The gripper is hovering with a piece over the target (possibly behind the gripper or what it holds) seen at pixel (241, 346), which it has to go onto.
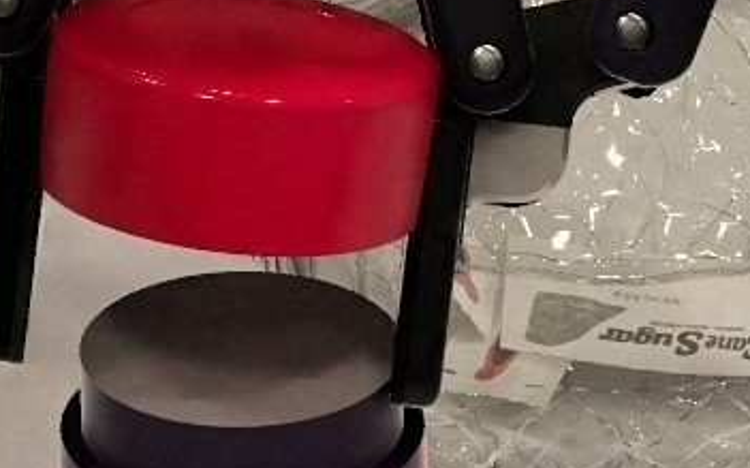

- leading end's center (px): [230, 191]
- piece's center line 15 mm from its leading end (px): [242, 80]
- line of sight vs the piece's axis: 72°
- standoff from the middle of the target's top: 20 mm
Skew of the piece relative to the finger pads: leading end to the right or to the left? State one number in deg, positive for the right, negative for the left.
0
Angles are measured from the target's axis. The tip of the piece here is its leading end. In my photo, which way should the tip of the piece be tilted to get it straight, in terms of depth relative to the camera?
Away from the camera
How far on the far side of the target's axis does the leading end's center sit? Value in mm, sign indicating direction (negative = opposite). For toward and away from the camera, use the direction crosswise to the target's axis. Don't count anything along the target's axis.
6
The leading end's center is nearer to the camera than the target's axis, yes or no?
no
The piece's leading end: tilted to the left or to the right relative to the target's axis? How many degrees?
left, 7°
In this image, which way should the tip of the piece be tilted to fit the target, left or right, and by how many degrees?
Right, 7 degrees
